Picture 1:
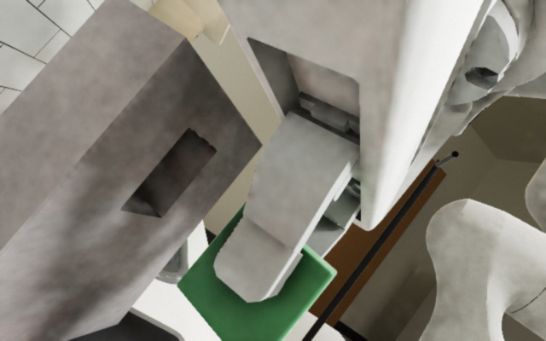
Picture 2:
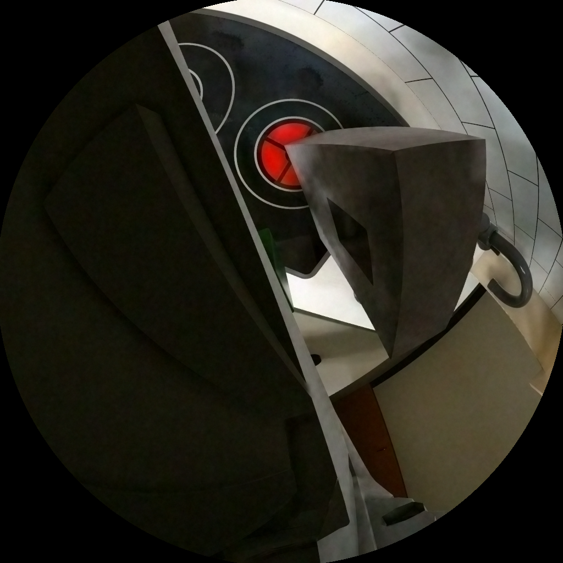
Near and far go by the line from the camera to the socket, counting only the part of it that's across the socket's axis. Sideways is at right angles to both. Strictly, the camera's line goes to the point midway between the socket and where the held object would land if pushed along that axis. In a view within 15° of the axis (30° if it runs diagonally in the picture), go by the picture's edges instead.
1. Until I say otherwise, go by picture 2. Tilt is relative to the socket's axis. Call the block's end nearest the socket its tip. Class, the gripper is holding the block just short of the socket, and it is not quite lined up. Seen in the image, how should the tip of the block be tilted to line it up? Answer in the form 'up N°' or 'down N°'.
up 4°
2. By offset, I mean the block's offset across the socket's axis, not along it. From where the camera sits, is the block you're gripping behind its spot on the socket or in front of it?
Behind
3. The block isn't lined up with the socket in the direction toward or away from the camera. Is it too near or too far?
Too far
